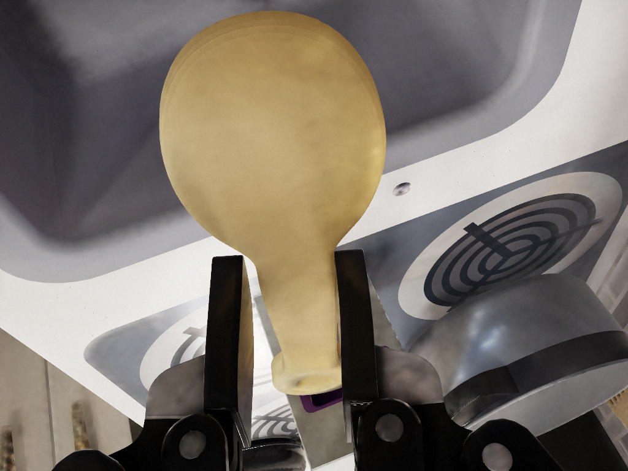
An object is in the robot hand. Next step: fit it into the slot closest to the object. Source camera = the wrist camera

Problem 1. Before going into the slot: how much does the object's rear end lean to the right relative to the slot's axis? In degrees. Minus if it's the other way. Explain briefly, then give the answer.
Leading end at [315, 382]
50 mm back along its center line: [307, 326]
If it were straight, that would be at [296, 328]
The difference has a component of 10.8 px to the right
At about 3.34 px/mm, that's 10.8 / 3.34 = 3.2 mm
Its rear end leans asin(3.2 / 50) = 4° that way, so its leading end points to the left
Answer: 4
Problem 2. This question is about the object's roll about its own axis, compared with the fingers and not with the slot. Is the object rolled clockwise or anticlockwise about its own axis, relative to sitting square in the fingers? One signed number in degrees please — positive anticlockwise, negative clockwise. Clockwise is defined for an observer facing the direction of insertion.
4
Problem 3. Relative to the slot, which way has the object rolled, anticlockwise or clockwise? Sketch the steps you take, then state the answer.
Across its leading end, its midline runs from [298, 385] to [332, 380]
Matched to the slot, that would run from [299, 388] to [331, 376]
So it's rolled about 12° clockwise
Answer: clockwise
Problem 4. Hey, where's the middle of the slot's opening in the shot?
[348, 378]
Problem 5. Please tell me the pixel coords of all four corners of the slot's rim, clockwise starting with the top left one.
[303, 379], [380, 349], [393, 377], [314, 408]
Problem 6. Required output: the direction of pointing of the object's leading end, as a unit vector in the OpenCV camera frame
[0.05, 0.54, 0.84]
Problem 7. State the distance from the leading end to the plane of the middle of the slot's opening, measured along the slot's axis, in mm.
1.8 mm
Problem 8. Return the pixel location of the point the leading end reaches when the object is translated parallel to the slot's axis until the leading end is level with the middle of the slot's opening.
[316, 384]
